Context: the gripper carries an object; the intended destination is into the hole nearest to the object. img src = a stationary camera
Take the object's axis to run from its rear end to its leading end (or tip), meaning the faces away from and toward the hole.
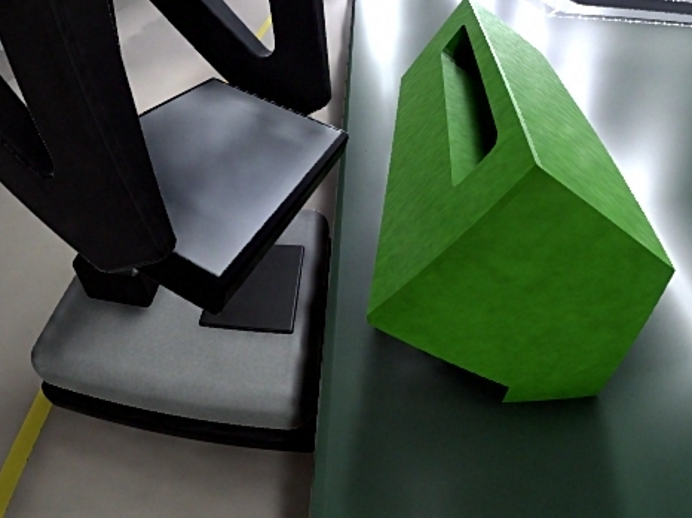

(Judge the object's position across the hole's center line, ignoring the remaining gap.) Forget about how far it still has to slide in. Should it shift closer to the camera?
No
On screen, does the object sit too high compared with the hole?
No
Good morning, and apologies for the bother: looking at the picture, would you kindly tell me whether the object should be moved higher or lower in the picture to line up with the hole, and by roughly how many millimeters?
Higher, by 31.7 mm
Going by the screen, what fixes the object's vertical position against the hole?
Bring it higher
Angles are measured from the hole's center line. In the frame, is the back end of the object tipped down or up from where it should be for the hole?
down
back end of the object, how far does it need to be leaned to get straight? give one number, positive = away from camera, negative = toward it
-18°
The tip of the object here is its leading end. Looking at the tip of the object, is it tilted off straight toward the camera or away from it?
Toward
